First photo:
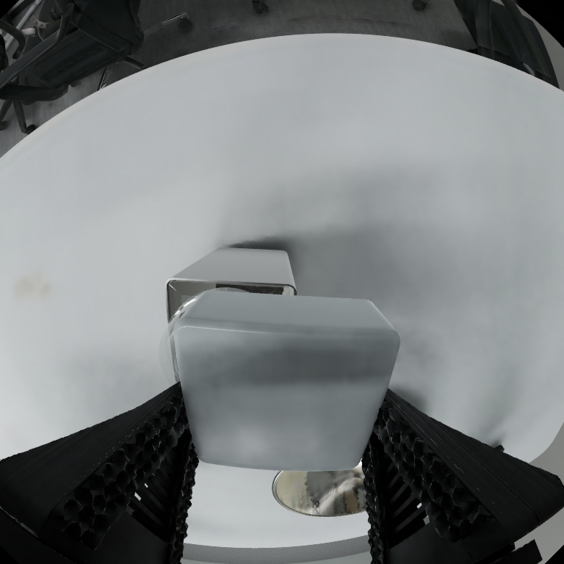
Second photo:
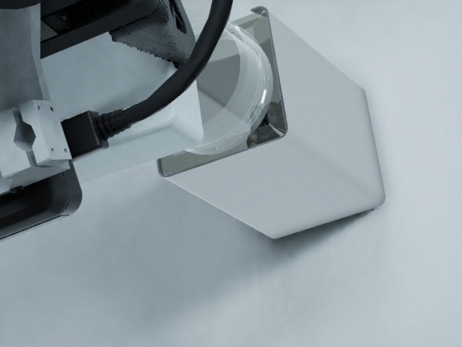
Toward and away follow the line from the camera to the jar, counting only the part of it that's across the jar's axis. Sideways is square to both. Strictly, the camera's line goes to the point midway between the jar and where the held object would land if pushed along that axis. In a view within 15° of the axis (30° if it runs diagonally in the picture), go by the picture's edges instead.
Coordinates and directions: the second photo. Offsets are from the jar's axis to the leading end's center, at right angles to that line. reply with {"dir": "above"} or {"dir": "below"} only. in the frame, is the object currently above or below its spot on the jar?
{"dir": "below"}

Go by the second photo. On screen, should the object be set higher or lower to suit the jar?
higher

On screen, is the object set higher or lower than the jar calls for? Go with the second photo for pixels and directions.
lower

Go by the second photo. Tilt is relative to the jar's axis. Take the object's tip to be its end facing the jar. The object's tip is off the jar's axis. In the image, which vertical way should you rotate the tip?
Up

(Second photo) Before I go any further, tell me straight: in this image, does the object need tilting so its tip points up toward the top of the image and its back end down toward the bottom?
Yes

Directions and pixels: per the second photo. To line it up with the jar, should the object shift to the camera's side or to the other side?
the camera's side

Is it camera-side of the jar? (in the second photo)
No.

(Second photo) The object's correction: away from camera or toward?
Toward the camera.
